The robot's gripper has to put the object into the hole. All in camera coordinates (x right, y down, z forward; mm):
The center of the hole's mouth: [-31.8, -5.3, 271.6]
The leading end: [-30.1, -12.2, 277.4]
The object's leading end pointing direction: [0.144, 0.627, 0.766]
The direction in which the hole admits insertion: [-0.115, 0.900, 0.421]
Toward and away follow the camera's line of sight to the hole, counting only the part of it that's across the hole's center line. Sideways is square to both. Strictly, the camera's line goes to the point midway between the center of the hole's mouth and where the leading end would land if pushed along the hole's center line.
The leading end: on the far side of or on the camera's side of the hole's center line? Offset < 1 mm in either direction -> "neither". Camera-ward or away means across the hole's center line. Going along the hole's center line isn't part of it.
Far side
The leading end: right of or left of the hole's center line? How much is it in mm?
Right, 2 mm
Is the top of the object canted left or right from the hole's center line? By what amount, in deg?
Left, 16°
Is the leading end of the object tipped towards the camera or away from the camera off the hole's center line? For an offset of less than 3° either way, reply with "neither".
Away
